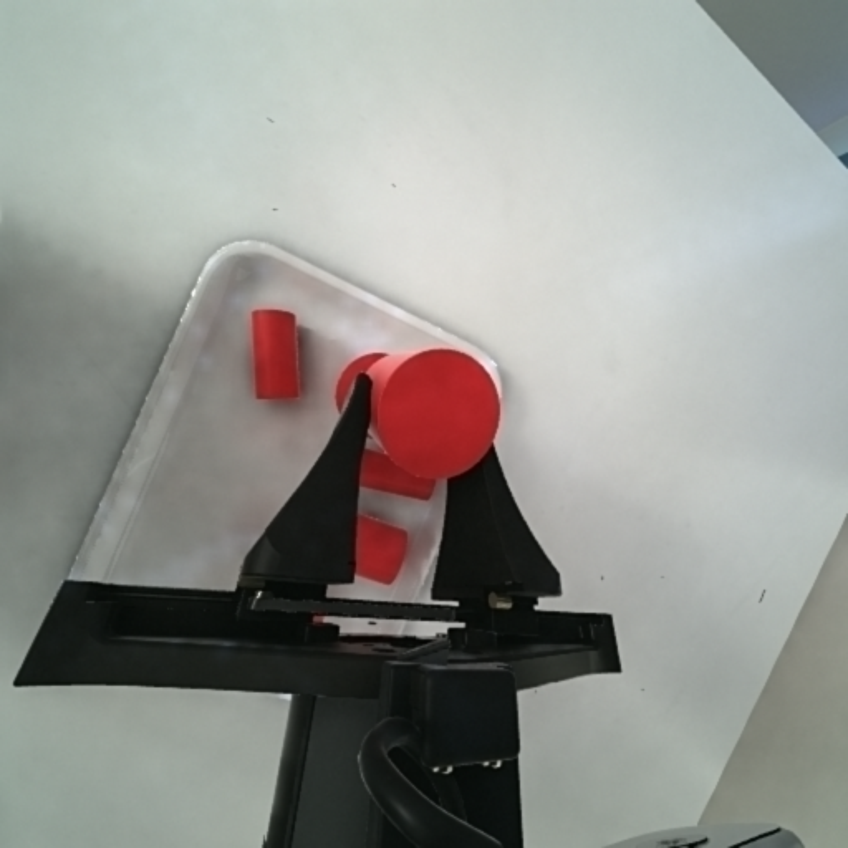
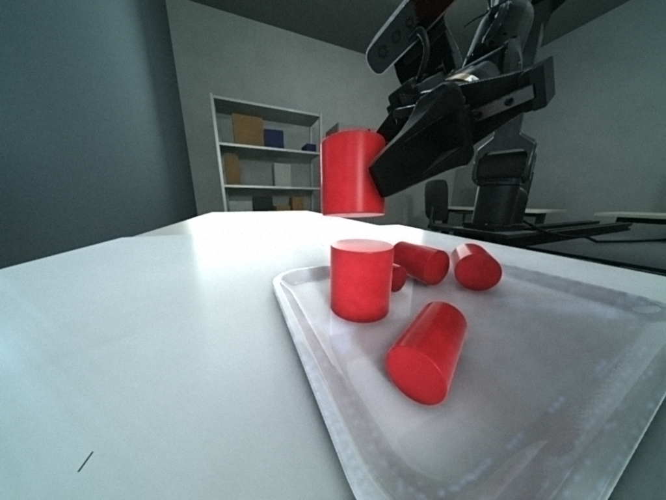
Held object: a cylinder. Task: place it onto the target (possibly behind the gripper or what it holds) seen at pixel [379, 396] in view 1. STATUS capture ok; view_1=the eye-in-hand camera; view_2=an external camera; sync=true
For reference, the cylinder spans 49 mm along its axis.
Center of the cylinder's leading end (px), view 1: x=404, y=401
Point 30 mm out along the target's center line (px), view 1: x=385, y=396
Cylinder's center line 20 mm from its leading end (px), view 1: x=417, y=406
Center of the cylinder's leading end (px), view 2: x=352, y=215
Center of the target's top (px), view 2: x=361, y=244
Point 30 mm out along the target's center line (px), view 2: x=363, y=200
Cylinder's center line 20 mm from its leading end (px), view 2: x=352, y=187
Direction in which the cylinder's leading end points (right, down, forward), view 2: [0.02, 0.99, 0.10]
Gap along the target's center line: 19.6 mm
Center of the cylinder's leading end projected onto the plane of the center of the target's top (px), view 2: x=352, y=241
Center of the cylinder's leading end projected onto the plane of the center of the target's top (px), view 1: x=399, y=400
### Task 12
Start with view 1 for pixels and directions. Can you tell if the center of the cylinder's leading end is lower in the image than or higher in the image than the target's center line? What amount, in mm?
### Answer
2.3 mm lower
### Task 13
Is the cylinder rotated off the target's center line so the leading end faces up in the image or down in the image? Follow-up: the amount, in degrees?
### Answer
5° up
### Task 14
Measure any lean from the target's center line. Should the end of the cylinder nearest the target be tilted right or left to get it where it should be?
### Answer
right
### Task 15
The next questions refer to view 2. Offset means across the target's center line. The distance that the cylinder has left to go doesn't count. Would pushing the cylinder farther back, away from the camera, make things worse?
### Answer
Yes
